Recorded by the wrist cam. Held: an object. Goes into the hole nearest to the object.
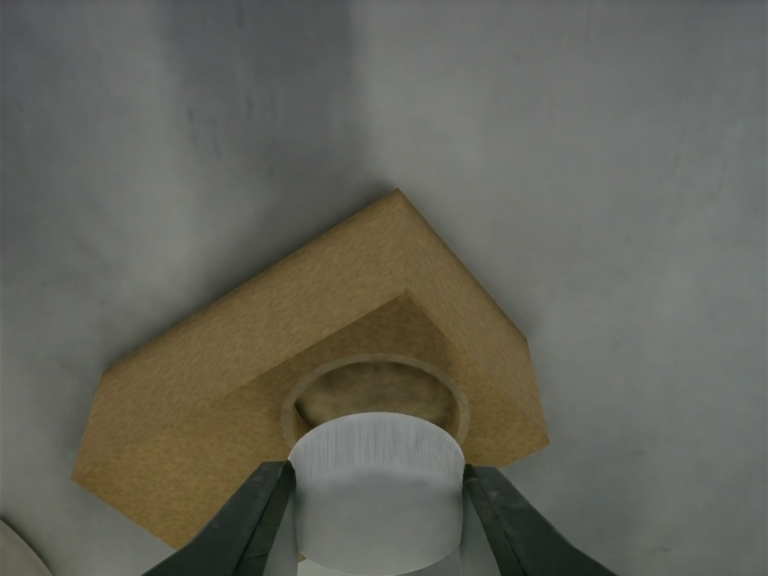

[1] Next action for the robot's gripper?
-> Swing the object's back end 4 degrees closer to the camera, pivoting on its leading end. Shift the object 0.24 cm farther from the camera. Then push it straight in.
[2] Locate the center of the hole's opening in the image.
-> (375, 422)
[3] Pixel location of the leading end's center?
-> (375, 468)
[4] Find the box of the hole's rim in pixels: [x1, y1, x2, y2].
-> [290, 360, 460, 477]
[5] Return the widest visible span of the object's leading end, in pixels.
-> 178
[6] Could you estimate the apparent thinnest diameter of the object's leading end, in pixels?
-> 107
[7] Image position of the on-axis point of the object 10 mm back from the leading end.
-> (377, 523)
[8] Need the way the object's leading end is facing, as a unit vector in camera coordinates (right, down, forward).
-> [-0.03, -0.68, 0.74]
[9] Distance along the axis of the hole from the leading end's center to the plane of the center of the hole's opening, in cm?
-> 1.21 cm
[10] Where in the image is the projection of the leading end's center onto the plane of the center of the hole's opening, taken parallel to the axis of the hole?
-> (374, 412)
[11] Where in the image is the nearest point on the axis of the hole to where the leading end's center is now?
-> (377, 478)
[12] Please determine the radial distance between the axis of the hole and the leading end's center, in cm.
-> 0.24
